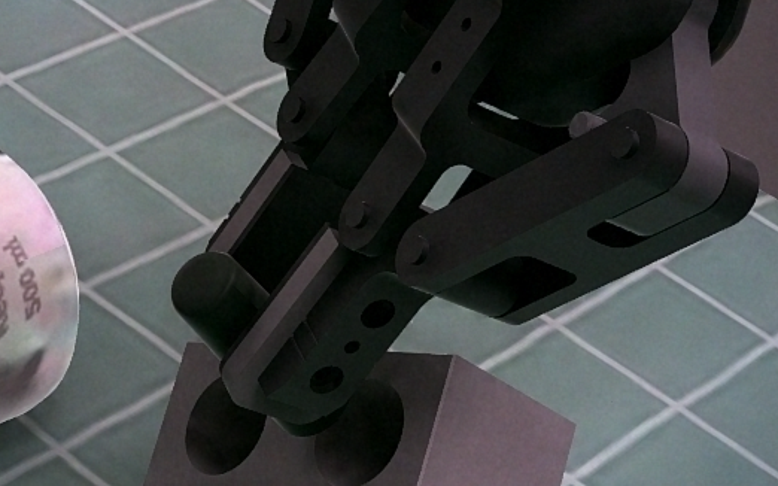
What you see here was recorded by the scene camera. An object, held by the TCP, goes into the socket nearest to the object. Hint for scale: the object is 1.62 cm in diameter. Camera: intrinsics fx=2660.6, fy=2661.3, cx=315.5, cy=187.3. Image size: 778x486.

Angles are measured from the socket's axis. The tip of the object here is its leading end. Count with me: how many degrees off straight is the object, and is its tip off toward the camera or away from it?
4 degrees, away from the camera.
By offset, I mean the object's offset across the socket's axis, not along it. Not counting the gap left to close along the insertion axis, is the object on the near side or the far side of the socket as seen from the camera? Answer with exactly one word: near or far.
far
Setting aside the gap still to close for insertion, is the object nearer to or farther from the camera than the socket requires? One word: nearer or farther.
farther
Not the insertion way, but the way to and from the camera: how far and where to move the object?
9 mm closer to the camera
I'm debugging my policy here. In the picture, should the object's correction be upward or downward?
Downward
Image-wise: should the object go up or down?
Down
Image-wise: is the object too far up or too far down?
Too far up
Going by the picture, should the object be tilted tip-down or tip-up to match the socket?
tip-up
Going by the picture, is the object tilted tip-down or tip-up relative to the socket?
tip-down
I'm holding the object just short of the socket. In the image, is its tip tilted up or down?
Down
